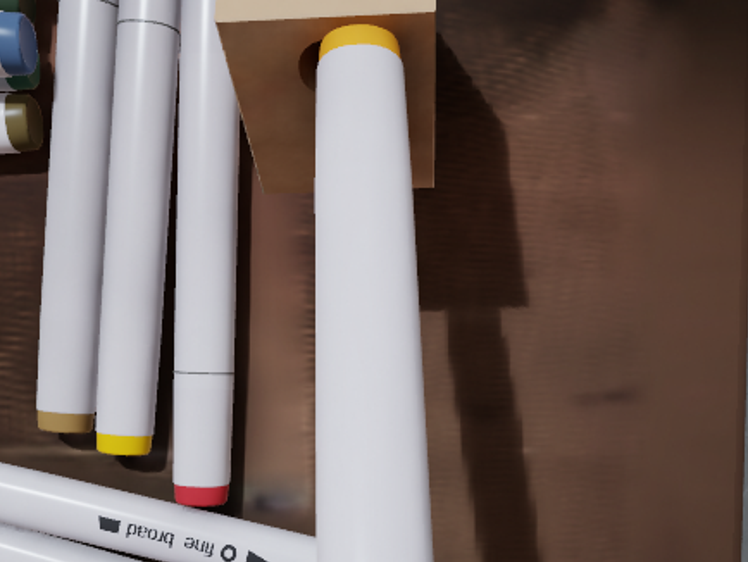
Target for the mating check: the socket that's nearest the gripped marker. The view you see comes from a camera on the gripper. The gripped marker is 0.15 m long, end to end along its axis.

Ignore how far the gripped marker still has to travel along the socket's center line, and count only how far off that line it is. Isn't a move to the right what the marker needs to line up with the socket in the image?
No
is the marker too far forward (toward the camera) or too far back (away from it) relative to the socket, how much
too far forward, 5.4 mm
